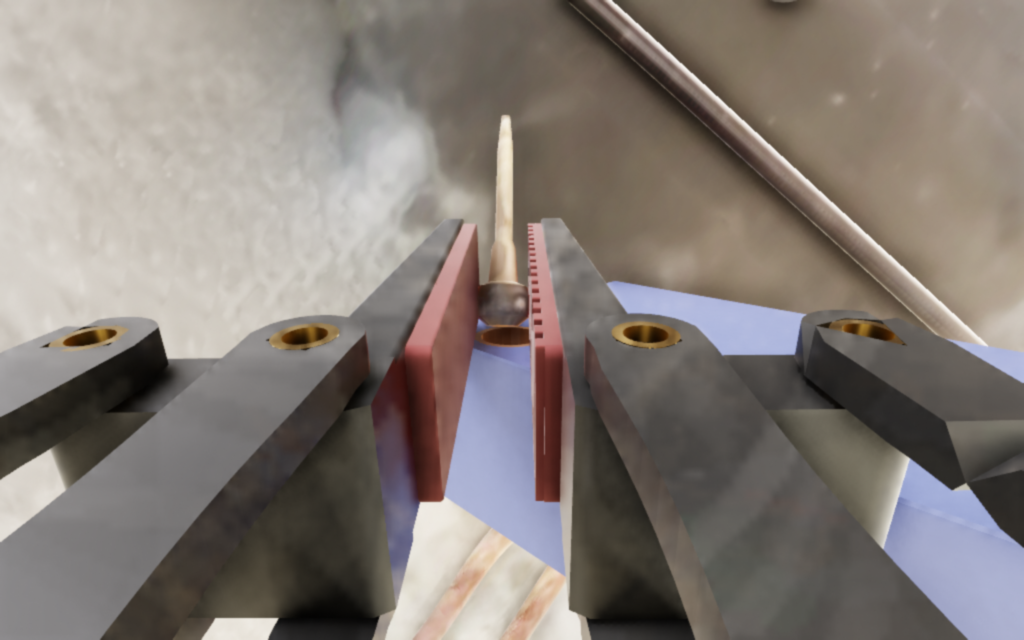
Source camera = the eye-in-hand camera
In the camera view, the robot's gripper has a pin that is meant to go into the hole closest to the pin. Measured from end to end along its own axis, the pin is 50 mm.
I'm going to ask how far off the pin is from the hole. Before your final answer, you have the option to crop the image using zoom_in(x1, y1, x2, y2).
zoom_in(420, 110, 680, 370)
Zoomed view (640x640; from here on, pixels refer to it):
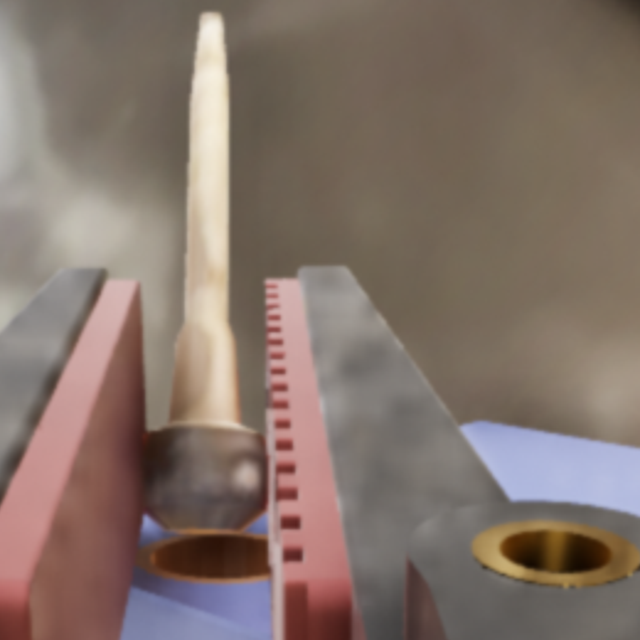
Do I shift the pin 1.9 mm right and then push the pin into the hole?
No. Swing the pin's back end 20 deg toward the camera, pivoting on its leading end. Then make that move, and guide it straight in.
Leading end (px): (203, 532)
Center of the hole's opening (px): (224, 556)
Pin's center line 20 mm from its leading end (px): (206, 320)
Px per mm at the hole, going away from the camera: 3.3
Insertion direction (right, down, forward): [0.00, 0.96, 0.28]
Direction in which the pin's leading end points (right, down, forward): [-0.02, 1.00, -0.06]
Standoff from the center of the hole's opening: 2.3 mm
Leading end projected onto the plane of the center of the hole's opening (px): (203, 555)
